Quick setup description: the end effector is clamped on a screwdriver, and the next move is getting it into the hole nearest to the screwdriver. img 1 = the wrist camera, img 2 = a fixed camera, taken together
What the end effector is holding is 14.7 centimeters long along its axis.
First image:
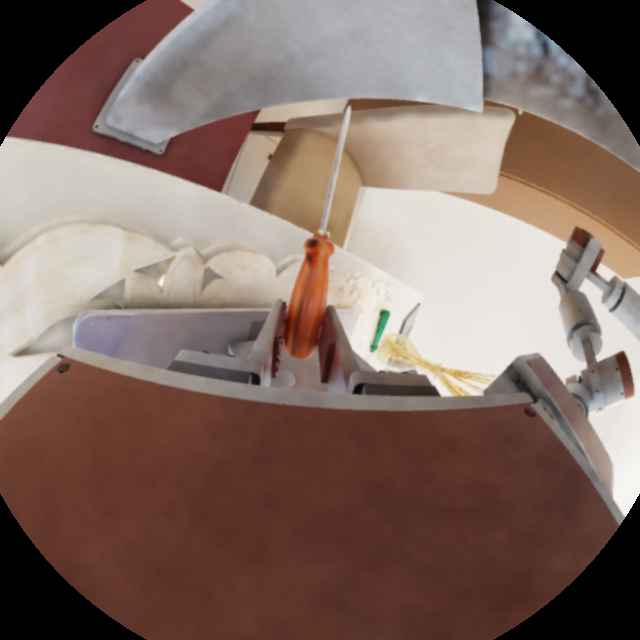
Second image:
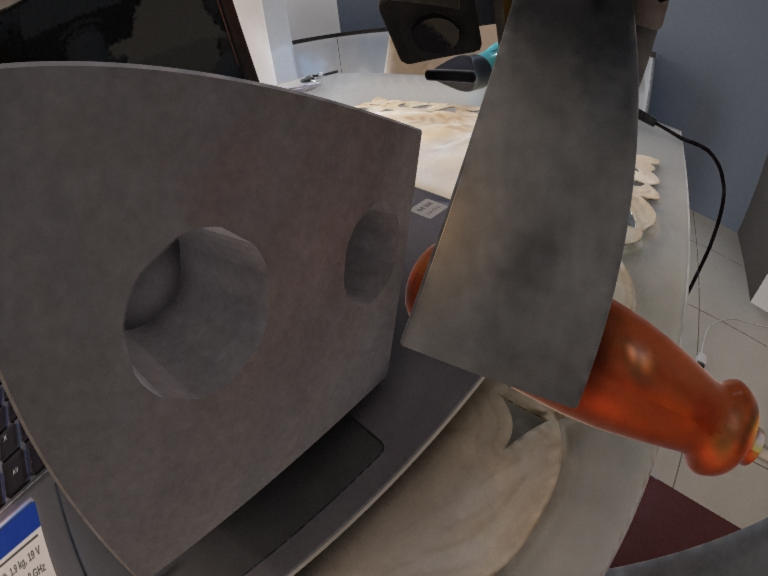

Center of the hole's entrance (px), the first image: [274, 378]
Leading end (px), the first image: [297, 356]
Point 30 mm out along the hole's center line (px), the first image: [280, 333]
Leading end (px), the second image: [418, 273]
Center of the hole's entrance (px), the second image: [374, 255]
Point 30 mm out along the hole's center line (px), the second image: [507, 292]
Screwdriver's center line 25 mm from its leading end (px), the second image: [550, 338]
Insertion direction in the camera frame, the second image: [-0.87, -0.27, 0.41]
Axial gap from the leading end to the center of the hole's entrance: 1.53 cm
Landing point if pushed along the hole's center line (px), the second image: [346, 253]
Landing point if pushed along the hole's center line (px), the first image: [293, 377]
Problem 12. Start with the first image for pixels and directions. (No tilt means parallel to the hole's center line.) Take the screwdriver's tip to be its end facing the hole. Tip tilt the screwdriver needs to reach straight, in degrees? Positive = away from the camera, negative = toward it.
+9.5°
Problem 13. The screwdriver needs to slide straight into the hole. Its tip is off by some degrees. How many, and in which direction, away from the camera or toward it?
9.5 degrees, toward the camera.
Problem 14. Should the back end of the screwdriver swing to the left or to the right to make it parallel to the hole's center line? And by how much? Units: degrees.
0.2 degrees left
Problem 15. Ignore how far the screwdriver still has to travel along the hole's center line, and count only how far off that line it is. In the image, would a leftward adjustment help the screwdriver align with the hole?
Yes
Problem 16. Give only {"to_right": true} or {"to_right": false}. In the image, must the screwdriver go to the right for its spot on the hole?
{"to_right": false}
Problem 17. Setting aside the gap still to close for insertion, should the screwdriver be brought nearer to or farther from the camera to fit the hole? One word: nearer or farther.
nearer
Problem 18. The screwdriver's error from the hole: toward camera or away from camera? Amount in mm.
Away from camera, 3.7 mm.
